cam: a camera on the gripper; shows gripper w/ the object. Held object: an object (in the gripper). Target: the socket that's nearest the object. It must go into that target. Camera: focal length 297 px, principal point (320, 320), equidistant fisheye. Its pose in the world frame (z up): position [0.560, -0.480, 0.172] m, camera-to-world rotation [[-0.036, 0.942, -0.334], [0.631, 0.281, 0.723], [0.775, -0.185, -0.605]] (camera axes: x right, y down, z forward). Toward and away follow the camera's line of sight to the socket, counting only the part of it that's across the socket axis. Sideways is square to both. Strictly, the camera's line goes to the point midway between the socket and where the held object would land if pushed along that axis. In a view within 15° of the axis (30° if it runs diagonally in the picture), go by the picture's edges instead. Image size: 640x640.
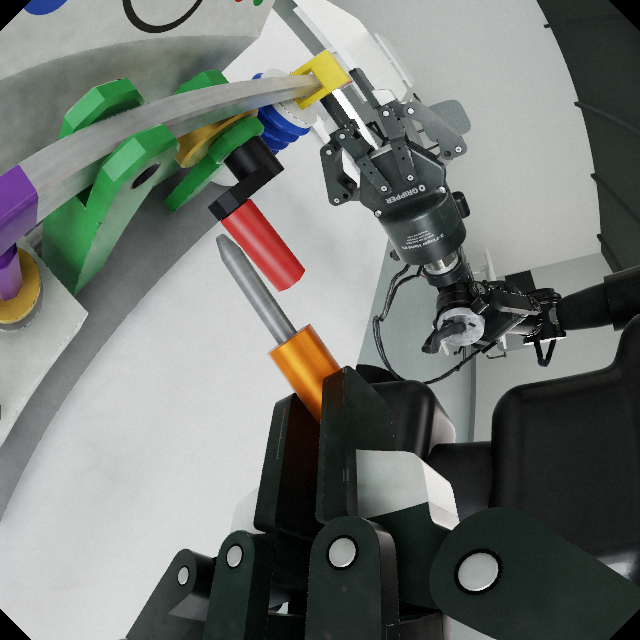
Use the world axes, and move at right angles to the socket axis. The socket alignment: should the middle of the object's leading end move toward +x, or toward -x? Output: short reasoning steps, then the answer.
Move to the right ≈ -5.0 mm, along [-0.68, 0.36, 0.64]
Move further from the camera ≈ -0.4 mm, along [-0.56, 0.29, -0.77]
x: -5.0 × -0.68 + -0.4 × -0.56 = 3.6 mm
Answer: +x

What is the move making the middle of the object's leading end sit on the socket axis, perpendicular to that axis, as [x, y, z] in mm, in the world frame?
[3.7, -1.9, -2.8]

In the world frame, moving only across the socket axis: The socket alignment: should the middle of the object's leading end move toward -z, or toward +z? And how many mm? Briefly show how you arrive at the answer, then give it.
Move to the right ≈ -5.0 mm, along [-0.68, 0.36, 0.64]
Move further from the camera ≈ -0.4 mm, along [-0.56, 0.29, -0.77]
z: -5.0 × 0.64 + -0.4 × -0.77 = -2.9 mm
Answer: 2.9 mm -z

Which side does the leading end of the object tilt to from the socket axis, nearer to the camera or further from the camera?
Further

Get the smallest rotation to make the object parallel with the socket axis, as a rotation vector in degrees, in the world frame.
[-13, 7, 21]

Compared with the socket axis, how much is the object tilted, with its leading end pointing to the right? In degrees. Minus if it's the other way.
7

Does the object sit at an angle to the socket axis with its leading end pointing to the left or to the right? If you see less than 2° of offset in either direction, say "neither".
Right

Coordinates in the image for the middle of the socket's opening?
(145, 175)

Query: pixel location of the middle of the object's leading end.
(220, 236)

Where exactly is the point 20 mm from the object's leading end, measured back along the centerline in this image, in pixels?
(259, 297)

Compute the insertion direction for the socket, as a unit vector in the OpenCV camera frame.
[-0.54, -0.68, -0.49]

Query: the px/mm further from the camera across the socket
0.8

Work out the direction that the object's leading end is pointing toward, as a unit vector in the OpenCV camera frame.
[-0.56, -0.82, -0.07]

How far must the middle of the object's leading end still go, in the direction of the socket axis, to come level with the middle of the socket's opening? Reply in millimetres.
26.5 mm

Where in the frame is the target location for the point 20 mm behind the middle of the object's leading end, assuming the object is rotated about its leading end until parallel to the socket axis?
(264, 289)

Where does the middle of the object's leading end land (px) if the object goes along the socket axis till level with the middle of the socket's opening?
(160, 163)
